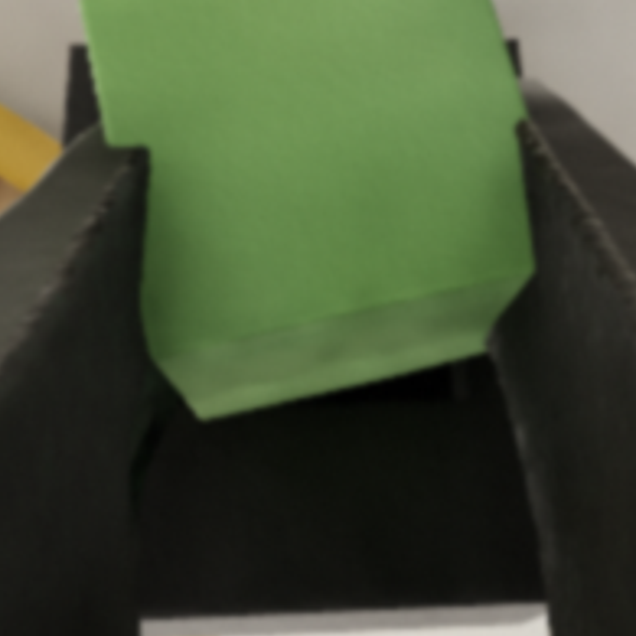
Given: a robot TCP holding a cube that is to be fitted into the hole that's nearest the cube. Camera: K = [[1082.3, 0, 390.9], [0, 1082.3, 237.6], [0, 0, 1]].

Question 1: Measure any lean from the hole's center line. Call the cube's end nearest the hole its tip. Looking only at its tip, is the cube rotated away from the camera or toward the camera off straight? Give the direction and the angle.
Away from the camera, 6°
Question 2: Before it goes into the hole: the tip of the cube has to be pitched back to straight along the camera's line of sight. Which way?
Toward the lens
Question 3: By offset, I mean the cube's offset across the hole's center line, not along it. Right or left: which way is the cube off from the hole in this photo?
It's off to the right.
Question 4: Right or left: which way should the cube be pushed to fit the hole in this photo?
It should be pushed to the left.
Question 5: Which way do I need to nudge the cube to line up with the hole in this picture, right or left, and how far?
Left, 3 mm
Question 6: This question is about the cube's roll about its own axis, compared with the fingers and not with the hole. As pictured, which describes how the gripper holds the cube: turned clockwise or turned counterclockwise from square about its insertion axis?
It's held turned counterclockwise from square.
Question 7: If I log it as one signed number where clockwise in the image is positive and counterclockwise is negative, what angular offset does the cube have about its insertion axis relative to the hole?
-13°
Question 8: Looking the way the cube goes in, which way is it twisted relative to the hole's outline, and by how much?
Counterclockwise, 13°
